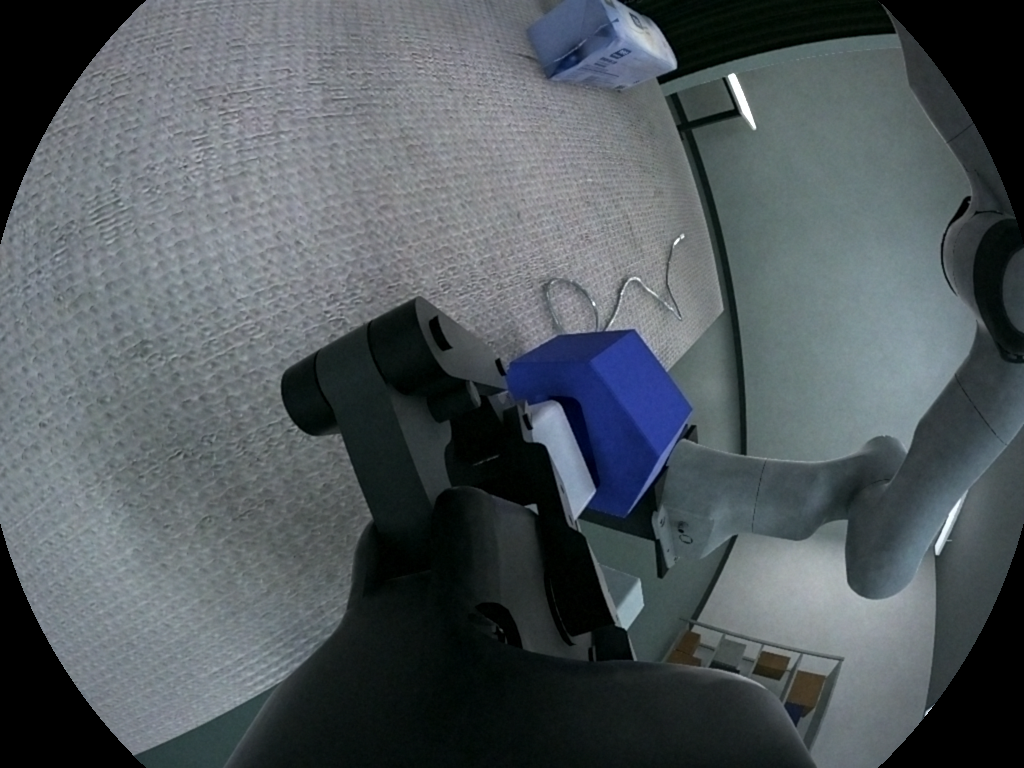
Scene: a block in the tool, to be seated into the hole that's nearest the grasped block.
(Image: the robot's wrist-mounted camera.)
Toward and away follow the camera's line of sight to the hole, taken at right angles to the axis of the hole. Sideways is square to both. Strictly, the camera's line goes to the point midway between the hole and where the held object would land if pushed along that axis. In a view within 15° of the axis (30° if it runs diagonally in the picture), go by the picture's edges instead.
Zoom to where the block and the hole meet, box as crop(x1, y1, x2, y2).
crop(480, 350, 660, 530)
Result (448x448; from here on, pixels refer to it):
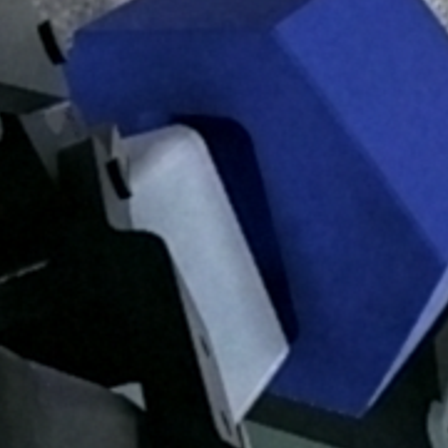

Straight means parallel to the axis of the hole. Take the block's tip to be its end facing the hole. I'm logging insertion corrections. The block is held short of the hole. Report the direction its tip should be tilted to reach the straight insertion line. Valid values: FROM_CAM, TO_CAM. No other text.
TO_CAM

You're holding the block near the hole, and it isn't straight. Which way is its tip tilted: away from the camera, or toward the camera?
away

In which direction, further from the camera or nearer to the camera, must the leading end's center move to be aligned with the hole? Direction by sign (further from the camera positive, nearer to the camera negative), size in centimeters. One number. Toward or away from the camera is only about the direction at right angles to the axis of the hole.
0.3

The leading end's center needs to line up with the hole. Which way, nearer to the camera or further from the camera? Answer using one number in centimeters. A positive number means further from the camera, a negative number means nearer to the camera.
0.3

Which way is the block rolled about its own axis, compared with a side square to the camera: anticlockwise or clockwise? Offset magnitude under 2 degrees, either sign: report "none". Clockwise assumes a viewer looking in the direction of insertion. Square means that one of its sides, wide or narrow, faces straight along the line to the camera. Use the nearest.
Clockwise

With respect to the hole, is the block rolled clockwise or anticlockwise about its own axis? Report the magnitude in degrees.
Anticlockwise, 11 degrees

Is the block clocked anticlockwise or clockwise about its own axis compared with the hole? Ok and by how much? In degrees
Anticlockwise, 11 degrees
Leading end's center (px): (188, 256)
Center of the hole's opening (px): (219, 231)
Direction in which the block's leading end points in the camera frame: [0.57, -0.36, 0.74]
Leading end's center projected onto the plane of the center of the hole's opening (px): (224, 224)
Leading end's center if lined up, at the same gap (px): (183, 263)
